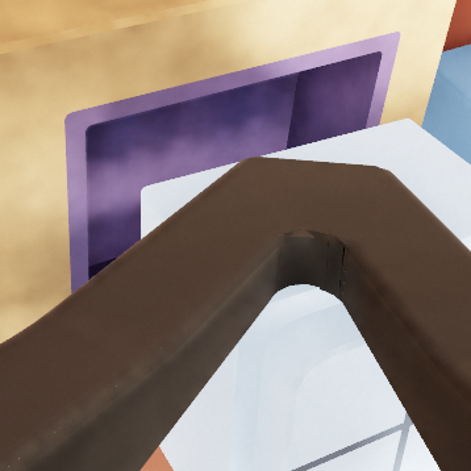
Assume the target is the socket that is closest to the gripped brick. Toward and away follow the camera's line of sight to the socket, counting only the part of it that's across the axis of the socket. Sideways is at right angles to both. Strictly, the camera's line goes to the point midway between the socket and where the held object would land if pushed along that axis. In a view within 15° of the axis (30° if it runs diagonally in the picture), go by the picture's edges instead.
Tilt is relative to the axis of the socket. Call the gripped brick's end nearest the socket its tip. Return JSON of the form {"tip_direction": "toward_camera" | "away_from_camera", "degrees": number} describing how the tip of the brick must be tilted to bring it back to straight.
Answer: {"tip_direction": "toward_camera", "degrees": 6}
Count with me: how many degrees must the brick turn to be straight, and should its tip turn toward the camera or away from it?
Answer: 6 degrees, toward the camera.
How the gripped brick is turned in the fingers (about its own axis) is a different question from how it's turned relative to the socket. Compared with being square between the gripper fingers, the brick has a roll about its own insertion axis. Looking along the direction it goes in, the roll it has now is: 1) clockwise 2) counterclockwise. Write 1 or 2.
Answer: 1
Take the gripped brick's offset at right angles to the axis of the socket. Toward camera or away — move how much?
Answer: 2 mm toward the camera.
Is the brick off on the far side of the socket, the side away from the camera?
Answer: Yes
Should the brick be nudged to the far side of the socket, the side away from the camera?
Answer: No
